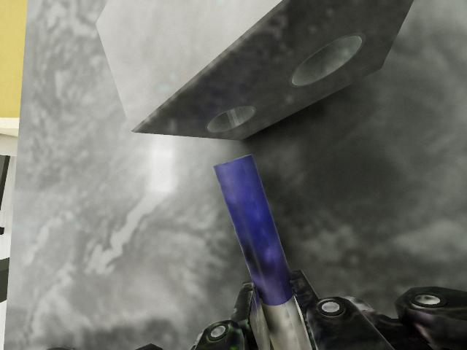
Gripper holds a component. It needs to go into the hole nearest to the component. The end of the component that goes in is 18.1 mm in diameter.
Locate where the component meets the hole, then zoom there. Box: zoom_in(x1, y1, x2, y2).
zoom_in(120, 60, 360, 300)
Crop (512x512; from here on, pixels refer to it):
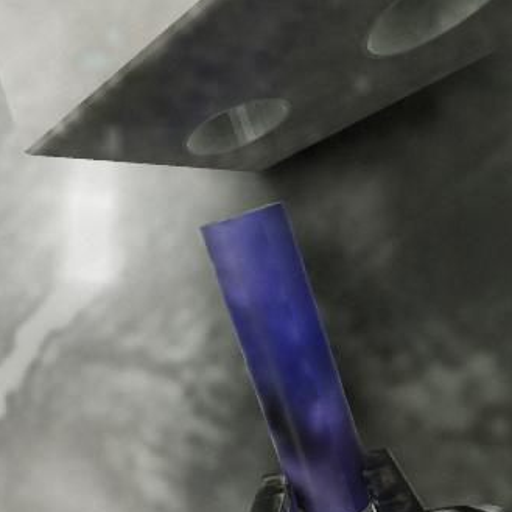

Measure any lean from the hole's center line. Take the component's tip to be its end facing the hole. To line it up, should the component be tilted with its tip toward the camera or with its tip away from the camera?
Tilt it 8° with its tip away from the camera.

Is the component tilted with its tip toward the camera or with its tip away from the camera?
It's tilted 8° with its tip toward the camera.

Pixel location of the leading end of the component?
(240, 211)

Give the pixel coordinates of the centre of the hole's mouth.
(237, 129)

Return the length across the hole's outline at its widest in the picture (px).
106 px

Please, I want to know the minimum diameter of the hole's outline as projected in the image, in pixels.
37 px

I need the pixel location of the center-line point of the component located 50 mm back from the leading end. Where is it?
(319, 436)

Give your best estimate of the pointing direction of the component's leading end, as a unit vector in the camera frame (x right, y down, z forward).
[-0.33, -0.94, -0.08]

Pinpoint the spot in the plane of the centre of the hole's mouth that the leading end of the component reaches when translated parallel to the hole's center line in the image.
(214, 140)

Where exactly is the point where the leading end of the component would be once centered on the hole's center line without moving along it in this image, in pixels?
(263, 202)
